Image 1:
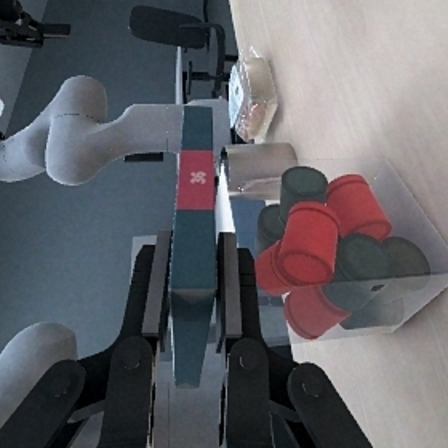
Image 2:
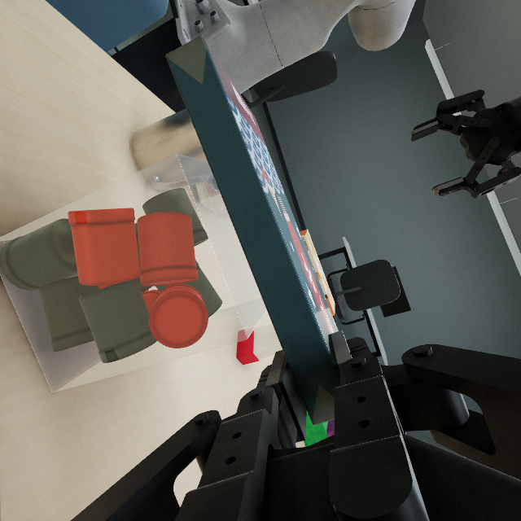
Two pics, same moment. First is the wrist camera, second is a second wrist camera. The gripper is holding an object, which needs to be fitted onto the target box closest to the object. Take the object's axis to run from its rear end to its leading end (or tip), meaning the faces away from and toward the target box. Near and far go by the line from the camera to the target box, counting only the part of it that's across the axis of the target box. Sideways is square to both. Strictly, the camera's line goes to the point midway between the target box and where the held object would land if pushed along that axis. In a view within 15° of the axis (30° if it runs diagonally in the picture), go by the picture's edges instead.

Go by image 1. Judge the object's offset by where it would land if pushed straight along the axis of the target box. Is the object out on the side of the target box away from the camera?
No
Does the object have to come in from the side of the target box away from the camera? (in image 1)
No
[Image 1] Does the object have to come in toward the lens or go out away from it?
out
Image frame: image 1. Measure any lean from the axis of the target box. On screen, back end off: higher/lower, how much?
Higher, 4°
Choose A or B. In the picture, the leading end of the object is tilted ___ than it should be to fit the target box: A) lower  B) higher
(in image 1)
A
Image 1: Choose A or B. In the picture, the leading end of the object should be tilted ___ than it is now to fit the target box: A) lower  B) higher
B
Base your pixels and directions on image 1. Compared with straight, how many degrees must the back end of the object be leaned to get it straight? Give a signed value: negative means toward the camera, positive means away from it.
-4°
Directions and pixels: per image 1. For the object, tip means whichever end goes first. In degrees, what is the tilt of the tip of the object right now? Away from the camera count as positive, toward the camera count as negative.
-4°
